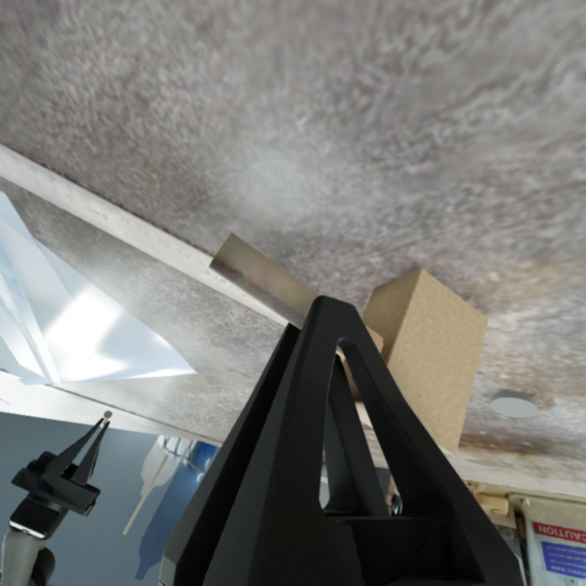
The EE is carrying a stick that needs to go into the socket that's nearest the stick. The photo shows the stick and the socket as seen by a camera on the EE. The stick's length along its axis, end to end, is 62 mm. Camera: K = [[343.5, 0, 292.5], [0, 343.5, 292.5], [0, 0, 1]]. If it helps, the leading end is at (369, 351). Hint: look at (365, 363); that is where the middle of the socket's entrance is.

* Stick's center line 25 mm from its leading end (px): (313, 313)
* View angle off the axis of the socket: 61.9°
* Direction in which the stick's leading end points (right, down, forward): [0.81, 0.55, 0.21]
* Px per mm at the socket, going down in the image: 2.7
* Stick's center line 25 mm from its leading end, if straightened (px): (312, 314)
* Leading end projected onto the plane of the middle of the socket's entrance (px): (380, 359)
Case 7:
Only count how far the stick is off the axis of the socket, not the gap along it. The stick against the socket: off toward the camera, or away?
toward the camera
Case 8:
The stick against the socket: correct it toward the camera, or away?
away
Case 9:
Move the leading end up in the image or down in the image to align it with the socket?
Down
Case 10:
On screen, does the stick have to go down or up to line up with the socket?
Down
